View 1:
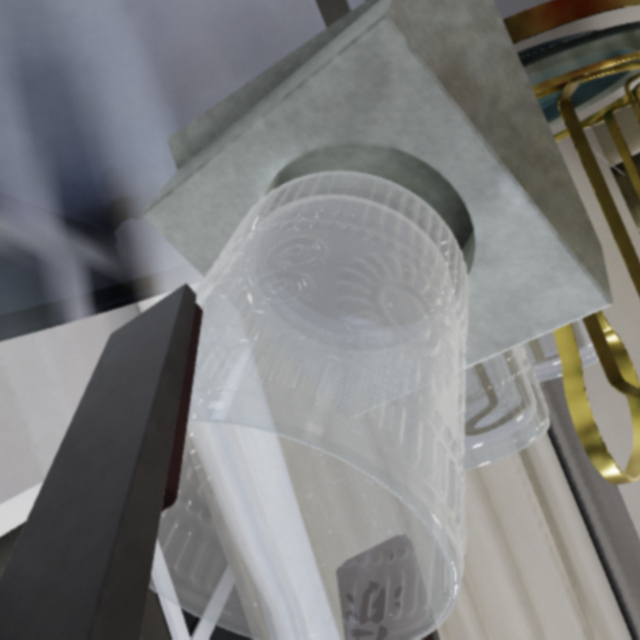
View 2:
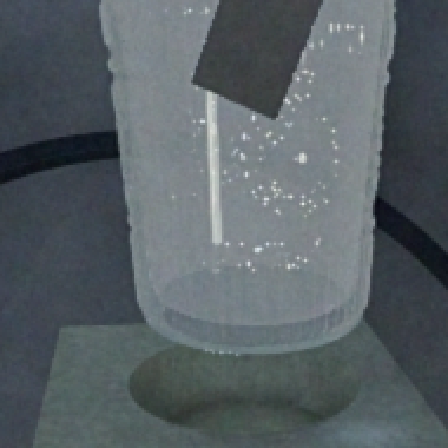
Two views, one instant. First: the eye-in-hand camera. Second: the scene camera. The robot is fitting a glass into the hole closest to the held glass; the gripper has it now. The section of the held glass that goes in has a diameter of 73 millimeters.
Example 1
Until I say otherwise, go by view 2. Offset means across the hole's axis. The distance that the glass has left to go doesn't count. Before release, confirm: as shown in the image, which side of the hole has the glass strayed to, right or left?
Right
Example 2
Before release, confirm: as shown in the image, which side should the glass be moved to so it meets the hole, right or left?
Left
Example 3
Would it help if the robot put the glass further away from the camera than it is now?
No
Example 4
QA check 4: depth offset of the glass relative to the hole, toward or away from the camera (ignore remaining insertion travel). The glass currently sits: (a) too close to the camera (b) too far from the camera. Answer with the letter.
b
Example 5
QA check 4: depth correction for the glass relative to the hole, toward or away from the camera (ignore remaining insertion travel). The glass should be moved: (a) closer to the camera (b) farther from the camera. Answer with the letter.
a
